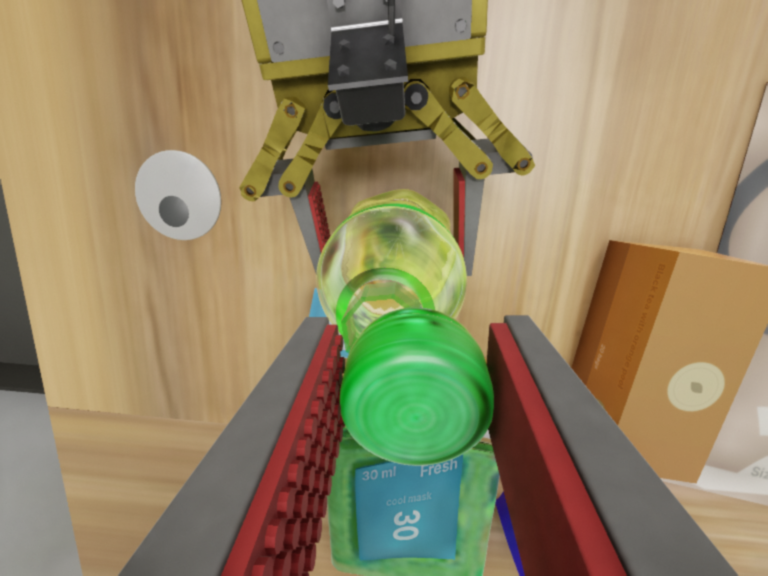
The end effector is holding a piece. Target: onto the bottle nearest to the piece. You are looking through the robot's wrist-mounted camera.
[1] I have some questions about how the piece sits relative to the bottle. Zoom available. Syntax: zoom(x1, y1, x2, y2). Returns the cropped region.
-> zoom(310, 250, 540, 480)
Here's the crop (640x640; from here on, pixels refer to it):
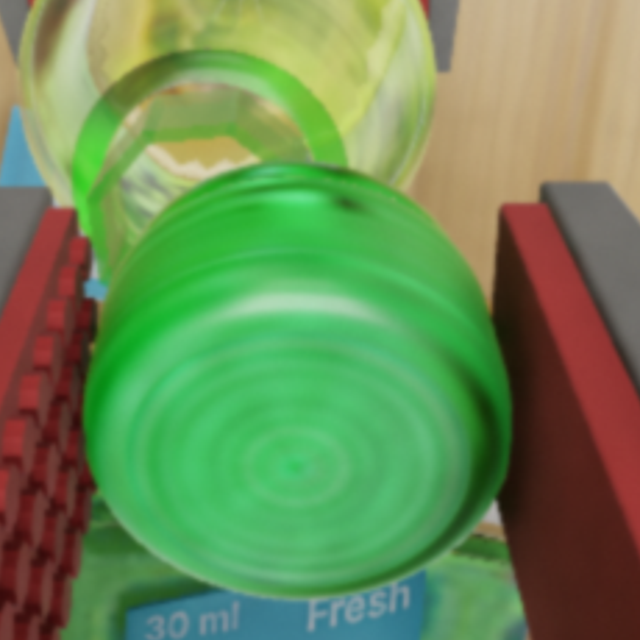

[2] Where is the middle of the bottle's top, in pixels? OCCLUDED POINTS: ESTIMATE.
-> (201, 231)

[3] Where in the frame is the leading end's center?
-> (292, 309)

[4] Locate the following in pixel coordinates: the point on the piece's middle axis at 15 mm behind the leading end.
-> (295, 444)

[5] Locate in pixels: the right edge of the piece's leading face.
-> (466, 322)

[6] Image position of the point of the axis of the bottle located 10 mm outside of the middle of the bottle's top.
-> (194, 272)

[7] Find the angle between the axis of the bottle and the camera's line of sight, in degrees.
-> 23 degrees

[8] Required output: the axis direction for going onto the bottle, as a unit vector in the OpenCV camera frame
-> [0.06, -0.28, 0.96]

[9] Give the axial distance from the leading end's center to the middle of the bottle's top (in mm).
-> 24 mm

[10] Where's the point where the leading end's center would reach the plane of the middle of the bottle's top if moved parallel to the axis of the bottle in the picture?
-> (288, 201)

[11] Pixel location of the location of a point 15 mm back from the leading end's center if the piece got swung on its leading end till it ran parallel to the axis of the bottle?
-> (295, 411)

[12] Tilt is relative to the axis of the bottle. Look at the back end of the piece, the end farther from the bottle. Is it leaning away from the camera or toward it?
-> Away

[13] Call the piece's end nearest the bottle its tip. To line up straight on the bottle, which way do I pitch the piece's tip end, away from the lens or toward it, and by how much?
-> Away from the lens, 10°

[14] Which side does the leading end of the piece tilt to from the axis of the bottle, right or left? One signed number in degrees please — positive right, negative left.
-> -1

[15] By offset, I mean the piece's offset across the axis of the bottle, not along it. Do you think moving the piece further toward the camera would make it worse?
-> Yes

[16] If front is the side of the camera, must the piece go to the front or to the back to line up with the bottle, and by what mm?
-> To the back, 4 mm.
